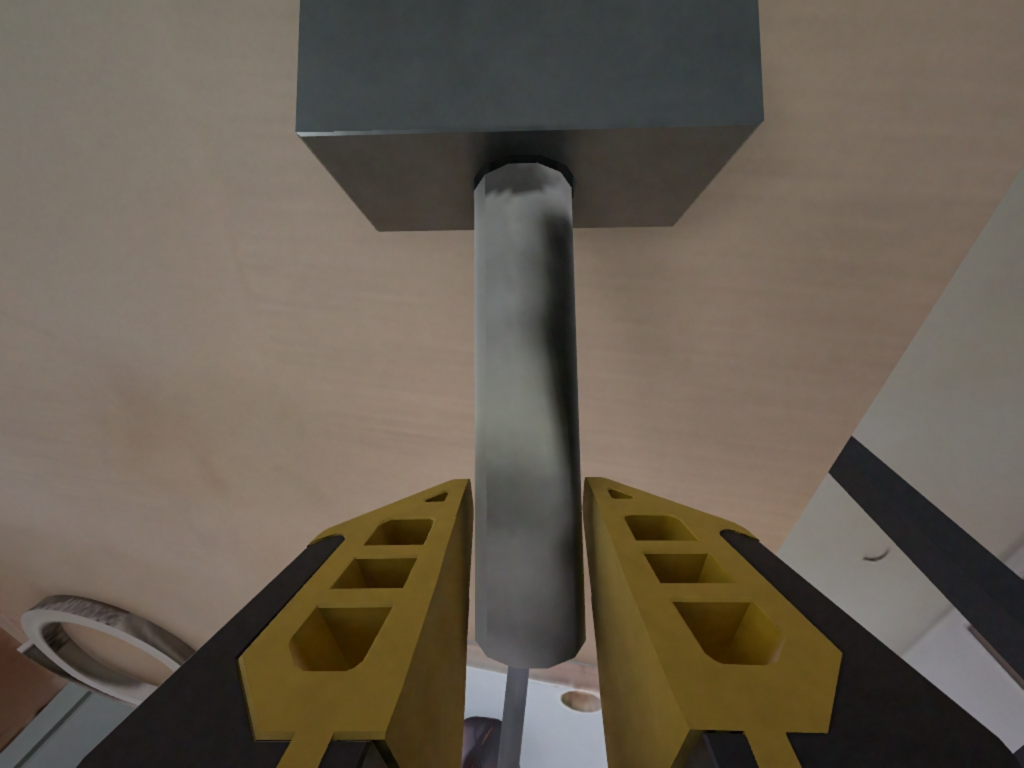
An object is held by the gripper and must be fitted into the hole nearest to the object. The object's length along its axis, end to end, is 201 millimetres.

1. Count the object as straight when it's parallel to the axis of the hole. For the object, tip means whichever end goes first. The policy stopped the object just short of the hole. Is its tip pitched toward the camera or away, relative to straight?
Its tip is pitched away from the camera.
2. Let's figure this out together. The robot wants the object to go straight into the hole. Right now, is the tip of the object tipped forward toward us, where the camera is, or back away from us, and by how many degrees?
Back away from us, 3 degrees.
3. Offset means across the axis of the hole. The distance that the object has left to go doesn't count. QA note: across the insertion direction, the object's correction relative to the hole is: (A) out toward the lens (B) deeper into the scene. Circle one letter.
A
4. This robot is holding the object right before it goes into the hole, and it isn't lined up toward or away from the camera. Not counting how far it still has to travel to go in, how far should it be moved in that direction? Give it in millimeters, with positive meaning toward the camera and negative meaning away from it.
+1.6 mm
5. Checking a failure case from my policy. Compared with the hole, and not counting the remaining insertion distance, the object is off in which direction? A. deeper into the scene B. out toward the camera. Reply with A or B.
A
